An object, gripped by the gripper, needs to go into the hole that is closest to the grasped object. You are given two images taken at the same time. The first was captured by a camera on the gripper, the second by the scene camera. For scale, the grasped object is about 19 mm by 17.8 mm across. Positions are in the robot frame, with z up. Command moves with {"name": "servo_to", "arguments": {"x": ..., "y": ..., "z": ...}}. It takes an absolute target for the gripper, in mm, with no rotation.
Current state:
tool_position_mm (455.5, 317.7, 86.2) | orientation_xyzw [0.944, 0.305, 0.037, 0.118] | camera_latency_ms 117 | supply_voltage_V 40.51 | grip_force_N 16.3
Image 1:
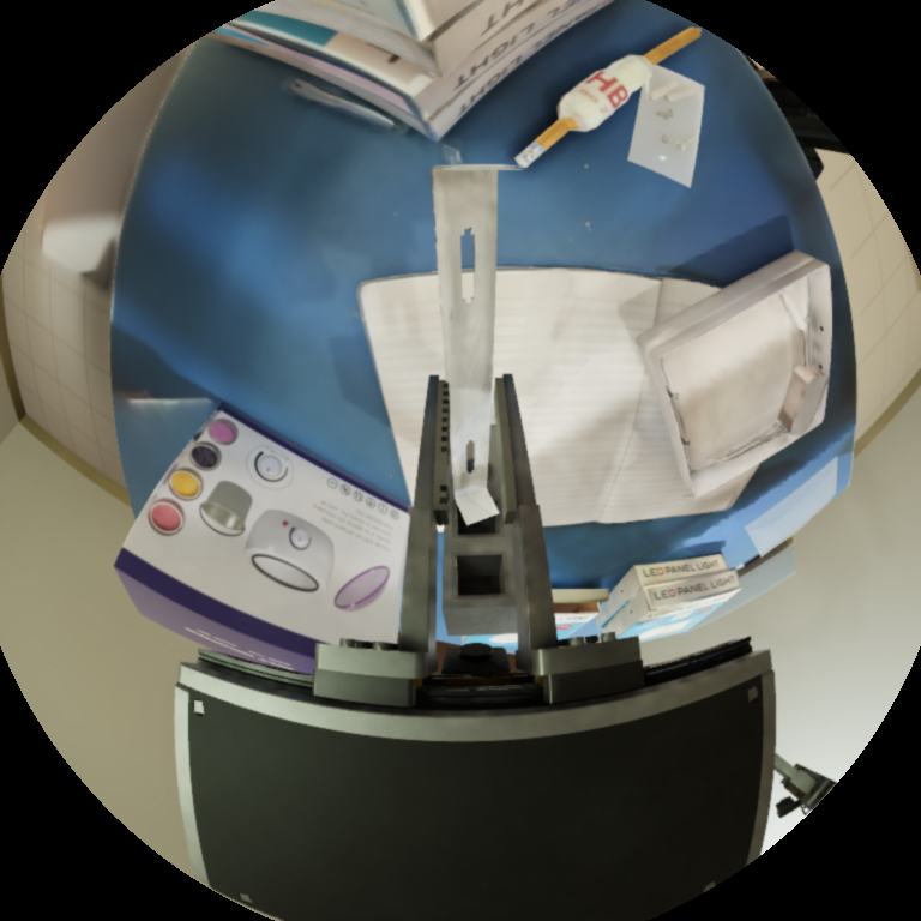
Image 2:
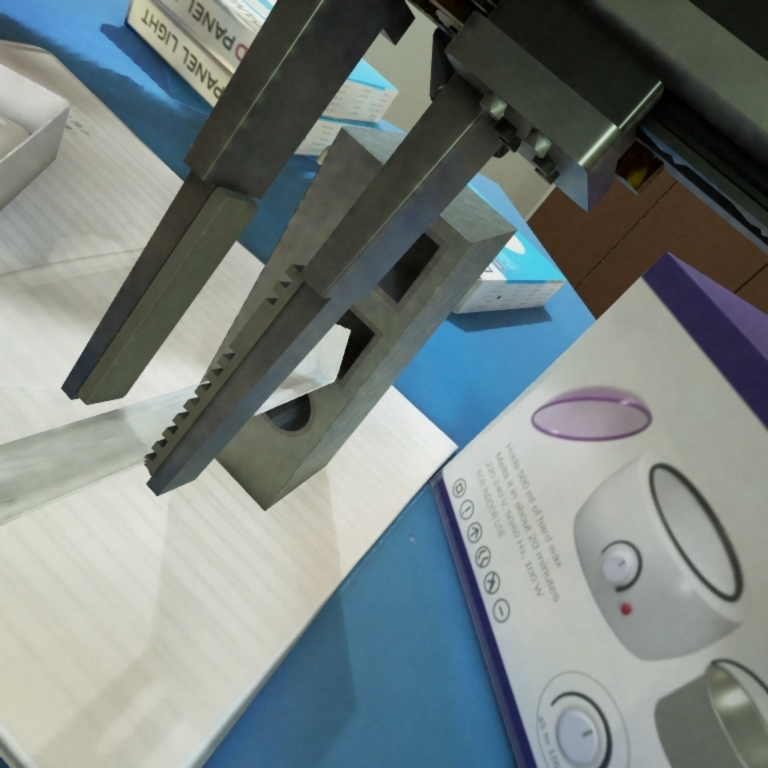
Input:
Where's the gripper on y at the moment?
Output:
317.7
